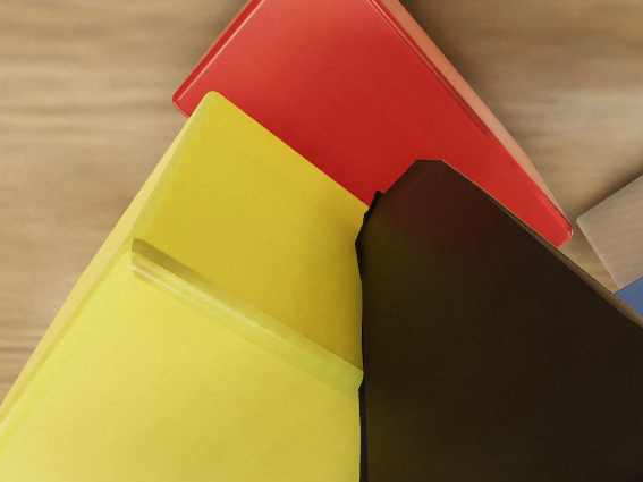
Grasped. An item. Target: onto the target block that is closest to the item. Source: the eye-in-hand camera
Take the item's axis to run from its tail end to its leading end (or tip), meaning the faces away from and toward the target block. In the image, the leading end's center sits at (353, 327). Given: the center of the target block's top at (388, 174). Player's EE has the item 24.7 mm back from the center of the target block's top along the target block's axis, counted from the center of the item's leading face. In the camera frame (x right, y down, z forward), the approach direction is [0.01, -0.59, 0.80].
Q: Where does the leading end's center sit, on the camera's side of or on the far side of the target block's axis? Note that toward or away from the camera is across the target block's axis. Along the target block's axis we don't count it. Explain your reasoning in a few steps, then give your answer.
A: Leading end at (353, 327), target block at (388, 174)
Gap along the axis ≈ 24.7 mm
Pushed straight on, it lands at (351, 225)
Its miss has a component of 47.3 px away from the camera
Scale that way ≈ 5.52 px/mm
Offset = 47.3 / 5.52 = 8.6 mm
So: far side

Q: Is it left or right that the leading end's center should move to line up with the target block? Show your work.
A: Leading end at (353, 327), target block at (388, 174)
Gap along the axis ≈ 24.7 mm
Pushed straight on, it lands at (351, 225)
Its miss has a component of 41.6 px left
Scale that way ≈ 6.29 px/mm
Offset = 41.6 / 6.29 = 6.6 mm
So: right

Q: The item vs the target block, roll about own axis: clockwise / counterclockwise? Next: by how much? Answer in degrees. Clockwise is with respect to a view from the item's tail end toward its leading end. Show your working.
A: Across its leading end, its midline runs from (137, 193) to (507, 423)
Matched to the target block, that would run from (152, 174) to (491, 433)
So it's rolled about 6° counterclockwise
So: counterclockwise, 6 degrees

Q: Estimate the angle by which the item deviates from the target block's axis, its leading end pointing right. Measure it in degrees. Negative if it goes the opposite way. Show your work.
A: Leading end at (353, 327)
10 mm back along its center line: (357, 386)
If it were straight, that would be at (354, 387)
The difference has a component of 2.4 px right
At about 8.84 px/mm, that's 2.4 / 8.84 = 0.3 mm
Its tail end leans asin(0.3 / 10) = 2° that way, so its leading end points left
So: -2

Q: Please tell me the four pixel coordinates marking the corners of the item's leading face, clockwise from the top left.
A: (212, 83), (591, 368), (435, 470), (77, 280)

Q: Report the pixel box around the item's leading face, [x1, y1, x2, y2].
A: [77, 83, 591, 470]

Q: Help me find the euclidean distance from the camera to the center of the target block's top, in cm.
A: 8.5 cm

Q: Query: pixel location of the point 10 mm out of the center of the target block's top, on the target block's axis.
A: (393, 207)
